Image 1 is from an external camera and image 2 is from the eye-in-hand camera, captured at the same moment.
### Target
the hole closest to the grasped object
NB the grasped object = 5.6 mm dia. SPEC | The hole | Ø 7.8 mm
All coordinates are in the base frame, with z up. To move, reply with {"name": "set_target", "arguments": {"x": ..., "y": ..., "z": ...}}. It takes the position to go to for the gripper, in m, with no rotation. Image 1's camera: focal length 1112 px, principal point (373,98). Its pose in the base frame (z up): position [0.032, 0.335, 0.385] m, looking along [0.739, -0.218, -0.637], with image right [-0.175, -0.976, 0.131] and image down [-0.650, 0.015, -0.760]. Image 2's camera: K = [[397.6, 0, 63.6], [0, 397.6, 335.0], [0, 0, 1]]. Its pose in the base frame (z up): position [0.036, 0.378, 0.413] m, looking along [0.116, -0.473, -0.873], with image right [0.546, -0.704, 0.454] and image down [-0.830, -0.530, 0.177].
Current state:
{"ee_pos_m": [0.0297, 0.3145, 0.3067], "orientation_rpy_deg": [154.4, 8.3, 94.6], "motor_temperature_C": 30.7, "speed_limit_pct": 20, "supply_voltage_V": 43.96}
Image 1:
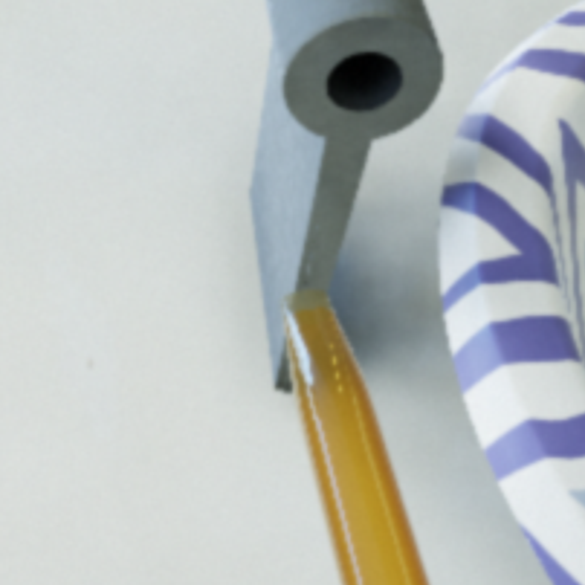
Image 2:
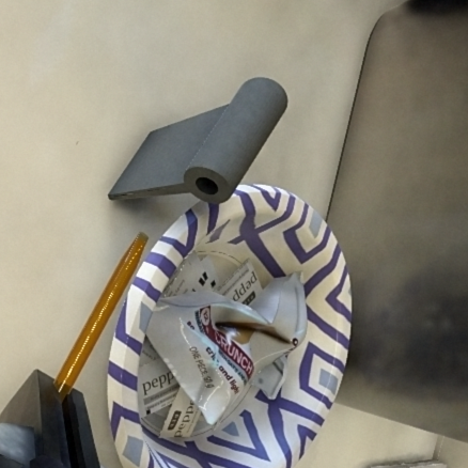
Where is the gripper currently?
[0.0297, 0.3145, 0.3067]
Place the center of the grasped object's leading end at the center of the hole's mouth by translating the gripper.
{"name": "set_target", "arguments": {"x": 0.0571, "y": 0.3047, "z": 0.3062}}
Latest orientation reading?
[154.4, 8.3, 94.6]
